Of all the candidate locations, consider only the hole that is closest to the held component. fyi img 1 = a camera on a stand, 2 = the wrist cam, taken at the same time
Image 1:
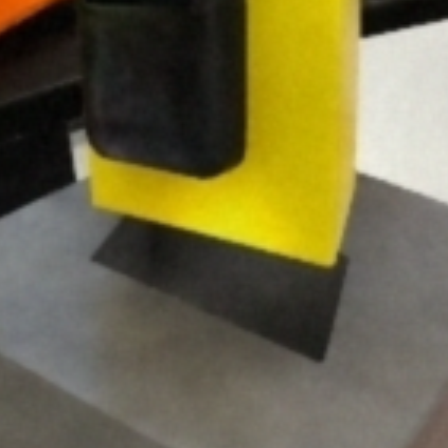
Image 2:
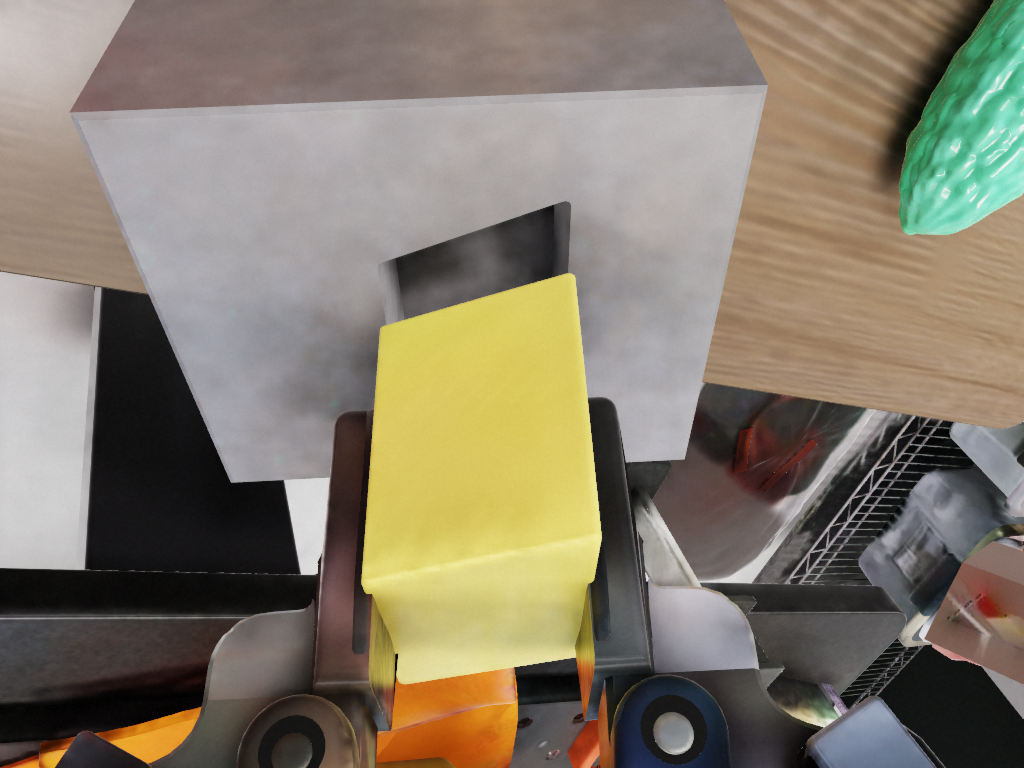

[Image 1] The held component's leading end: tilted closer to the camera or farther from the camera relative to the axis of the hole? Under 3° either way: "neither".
closer

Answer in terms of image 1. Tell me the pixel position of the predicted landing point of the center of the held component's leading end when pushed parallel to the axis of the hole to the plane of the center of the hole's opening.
(221, 256)

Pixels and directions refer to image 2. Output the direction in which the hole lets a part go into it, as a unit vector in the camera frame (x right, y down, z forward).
[-0.05, -0.73, 0.68]

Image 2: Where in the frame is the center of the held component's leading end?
(479, 383)

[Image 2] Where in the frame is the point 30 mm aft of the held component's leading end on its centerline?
(485, 567)

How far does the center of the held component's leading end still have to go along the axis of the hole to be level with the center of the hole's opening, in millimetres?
10.5 mm

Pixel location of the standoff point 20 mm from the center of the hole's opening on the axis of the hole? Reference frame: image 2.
(480, 429)

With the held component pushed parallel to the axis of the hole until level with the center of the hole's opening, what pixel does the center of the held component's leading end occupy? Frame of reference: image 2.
(477, 336)

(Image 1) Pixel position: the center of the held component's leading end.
(226, 196)

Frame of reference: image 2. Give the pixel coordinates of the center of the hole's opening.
(477, 334)

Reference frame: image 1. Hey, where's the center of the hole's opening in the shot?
(223, 257)
